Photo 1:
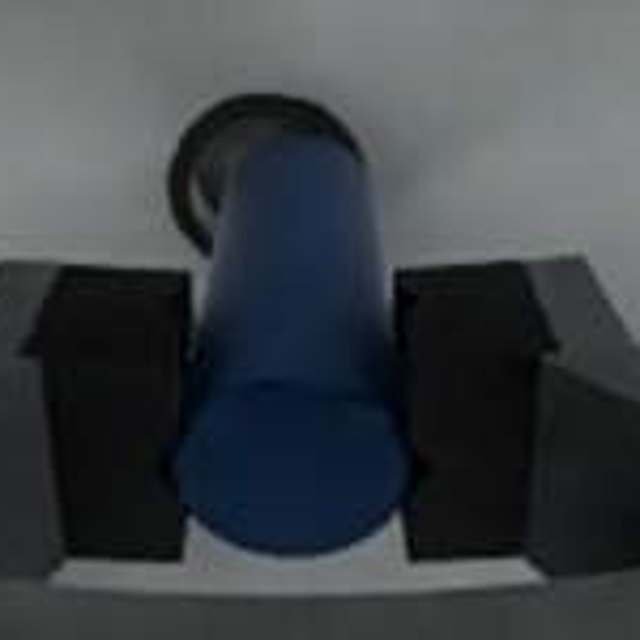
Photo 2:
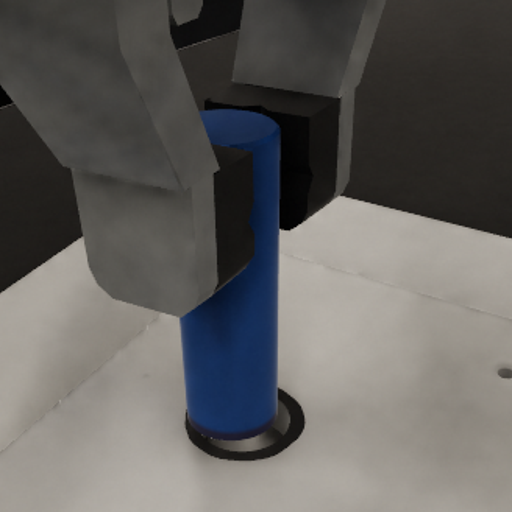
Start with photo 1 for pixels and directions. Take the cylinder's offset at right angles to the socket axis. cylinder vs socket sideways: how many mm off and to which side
3 mm, right
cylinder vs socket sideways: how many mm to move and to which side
3 mm, left
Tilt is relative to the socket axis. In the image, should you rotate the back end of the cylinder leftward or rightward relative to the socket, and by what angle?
Rightward, 4.2°
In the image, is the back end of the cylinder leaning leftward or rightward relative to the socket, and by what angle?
Leftward, 4.2°
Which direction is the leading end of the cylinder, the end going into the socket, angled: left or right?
right
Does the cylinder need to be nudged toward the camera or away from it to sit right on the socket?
Toward it
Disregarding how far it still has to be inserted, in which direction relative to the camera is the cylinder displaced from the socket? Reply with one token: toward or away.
away
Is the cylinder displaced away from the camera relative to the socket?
Yes
